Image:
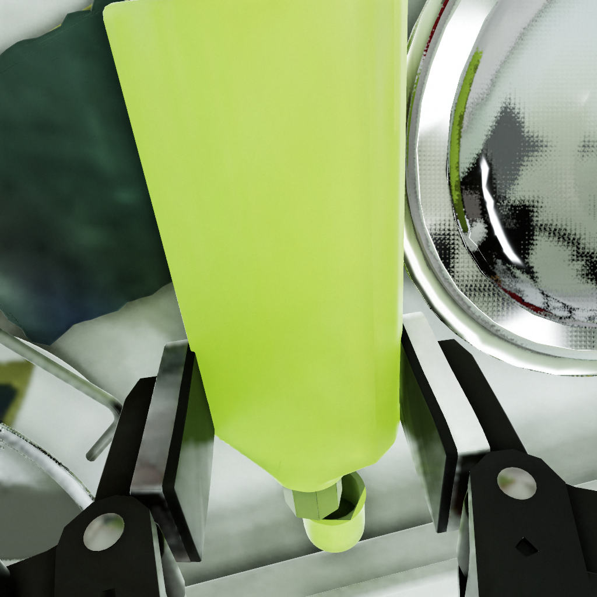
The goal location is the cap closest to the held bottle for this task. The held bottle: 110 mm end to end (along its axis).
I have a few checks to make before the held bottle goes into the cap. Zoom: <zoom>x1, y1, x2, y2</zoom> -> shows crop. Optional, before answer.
<zoom>130, 287, 440, 597</zoom>
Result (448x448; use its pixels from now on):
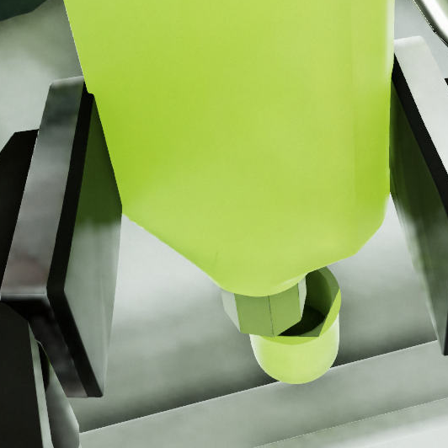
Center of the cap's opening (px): (290, 297)
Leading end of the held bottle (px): (265, 300)
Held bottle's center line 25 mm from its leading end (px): (252, 199)
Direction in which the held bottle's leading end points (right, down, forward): [0.10, 0.84, 0.53]
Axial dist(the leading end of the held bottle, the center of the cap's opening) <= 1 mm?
No
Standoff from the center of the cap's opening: 13 mm
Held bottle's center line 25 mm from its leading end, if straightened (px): (251, 209)
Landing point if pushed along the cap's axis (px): (271, 341)
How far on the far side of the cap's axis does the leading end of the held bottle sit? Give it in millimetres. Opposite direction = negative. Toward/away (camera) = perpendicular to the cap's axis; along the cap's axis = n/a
-8
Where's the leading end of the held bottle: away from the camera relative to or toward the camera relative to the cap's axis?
Toward
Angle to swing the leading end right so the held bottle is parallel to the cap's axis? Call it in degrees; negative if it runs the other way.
+1
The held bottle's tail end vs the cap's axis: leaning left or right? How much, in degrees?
1 degree right
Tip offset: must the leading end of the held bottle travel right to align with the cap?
Yes
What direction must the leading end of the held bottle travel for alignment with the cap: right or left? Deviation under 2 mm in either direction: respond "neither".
Right
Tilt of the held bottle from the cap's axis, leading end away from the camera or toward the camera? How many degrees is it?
5 degrees toward
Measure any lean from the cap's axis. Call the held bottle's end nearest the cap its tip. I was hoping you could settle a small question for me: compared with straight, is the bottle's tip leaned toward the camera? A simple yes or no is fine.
Yes
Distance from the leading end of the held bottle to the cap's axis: 10 mm
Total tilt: 5 degrees
